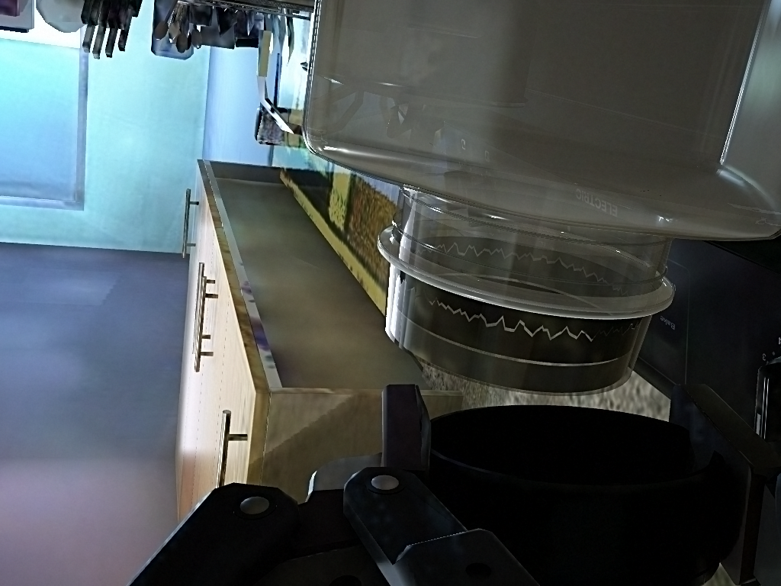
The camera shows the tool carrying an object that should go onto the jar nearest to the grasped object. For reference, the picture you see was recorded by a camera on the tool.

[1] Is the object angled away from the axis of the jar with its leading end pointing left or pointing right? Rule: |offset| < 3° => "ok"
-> Left

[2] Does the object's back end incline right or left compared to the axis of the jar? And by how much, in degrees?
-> 11° right
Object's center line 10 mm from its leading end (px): [561, 491]
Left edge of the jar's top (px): [386, 313]

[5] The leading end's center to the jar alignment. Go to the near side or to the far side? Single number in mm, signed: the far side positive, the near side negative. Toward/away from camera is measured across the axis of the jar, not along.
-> 13

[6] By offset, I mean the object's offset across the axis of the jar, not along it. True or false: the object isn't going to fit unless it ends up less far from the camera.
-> False
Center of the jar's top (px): [506, 340]
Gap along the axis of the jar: 11 mm
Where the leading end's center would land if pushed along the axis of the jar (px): [577, 381]
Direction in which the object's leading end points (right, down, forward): [0.01, -1.00, -0.09]

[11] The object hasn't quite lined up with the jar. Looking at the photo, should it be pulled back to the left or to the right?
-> It should be pulled back to the left.

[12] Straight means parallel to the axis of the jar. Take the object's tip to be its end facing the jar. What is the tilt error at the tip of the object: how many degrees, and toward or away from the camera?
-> 11° away from the camera

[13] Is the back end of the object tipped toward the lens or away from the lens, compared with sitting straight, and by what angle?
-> Toward the lens, 11°
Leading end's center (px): [563, 437]
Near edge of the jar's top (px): [489, 387]
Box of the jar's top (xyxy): [383, 297, 631, 397]
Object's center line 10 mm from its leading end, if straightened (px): [552, 485]
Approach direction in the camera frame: [0.15, -0.94, -0.31]
